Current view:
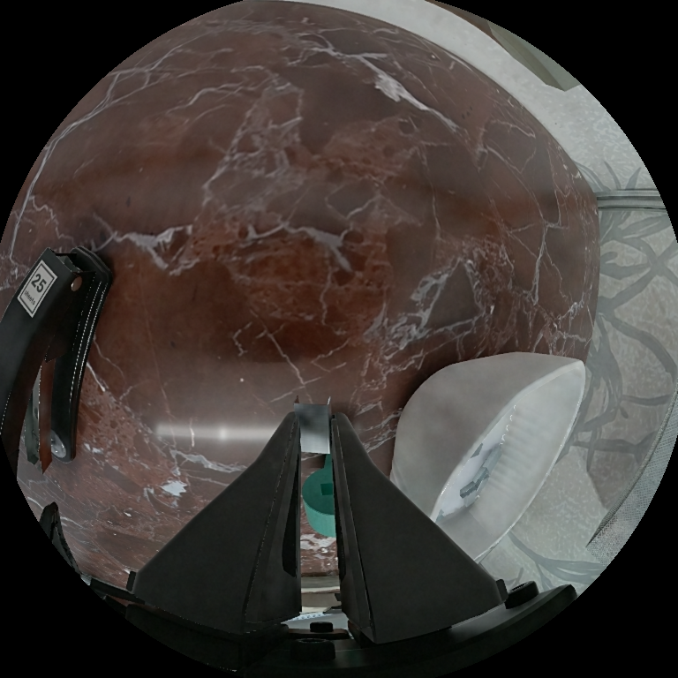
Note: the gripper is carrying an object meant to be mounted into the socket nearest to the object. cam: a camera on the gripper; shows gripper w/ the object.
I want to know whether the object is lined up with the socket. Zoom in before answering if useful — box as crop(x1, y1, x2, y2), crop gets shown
crop(240, 360, 430, 550)
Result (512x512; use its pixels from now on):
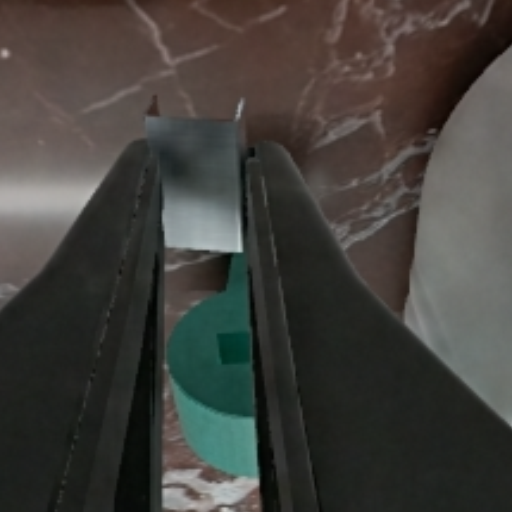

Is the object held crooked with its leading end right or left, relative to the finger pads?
right

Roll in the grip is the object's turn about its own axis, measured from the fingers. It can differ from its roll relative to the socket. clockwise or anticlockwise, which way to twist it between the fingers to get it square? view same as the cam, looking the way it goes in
anticlockwise

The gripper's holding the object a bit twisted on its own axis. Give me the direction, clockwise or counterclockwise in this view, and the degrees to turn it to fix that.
Counterclockwise, 10°

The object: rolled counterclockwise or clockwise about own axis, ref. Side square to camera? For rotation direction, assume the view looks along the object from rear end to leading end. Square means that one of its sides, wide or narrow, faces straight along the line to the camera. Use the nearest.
clockwise

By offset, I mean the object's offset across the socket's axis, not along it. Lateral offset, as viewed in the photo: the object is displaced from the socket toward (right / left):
Left

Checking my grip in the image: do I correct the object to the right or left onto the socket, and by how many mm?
Right, 7.0 mm

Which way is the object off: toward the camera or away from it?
Toward the camera, 5.3 mm.

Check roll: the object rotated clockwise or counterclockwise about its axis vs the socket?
clockwise
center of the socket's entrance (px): (256, 346)
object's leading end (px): (205, 236)
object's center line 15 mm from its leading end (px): (198, 157)
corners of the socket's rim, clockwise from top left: (216, 333), (294, 328), (298, 359), (217, 364)
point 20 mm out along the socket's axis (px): (252, 274)
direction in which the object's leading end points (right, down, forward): [0.02, 0.96, 0.26]
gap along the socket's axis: 34.1 mm
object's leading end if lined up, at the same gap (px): (248, 212)
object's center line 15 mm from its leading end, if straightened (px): (196, 157)
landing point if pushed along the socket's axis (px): (221, 370)
